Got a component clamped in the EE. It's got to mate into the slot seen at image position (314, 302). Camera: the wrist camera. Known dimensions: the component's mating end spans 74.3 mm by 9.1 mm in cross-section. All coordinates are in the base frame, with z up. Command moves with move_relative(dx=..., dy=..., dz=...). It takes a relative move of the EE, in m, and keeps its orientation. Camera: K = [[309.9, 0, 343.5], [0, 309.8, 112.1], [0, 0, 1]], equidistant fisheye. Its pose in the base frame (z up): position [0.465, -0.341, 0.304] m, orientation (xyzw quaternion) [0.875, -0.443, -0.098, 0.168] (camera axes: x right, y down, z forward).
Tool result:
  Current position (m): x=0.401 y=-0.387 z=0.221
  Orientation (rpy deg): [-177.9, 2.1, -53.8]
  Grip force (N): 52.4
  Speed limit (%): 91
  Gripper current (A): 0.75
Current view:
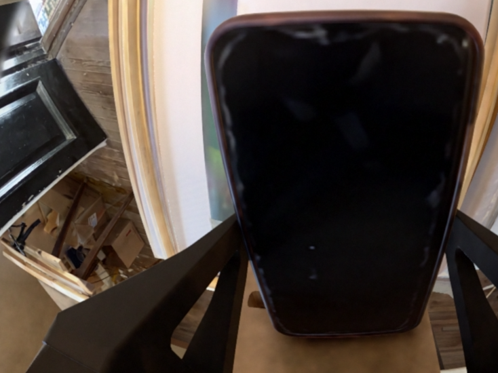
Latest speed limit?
91%

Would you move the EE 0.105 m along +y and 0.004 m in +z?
move_relative(dx=0.000, dy=0.105, dz=0.004)

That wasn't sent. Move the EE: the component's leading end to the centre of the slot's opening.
move_relative(dx=-0.012, dy=0.015, dz=-0.019)
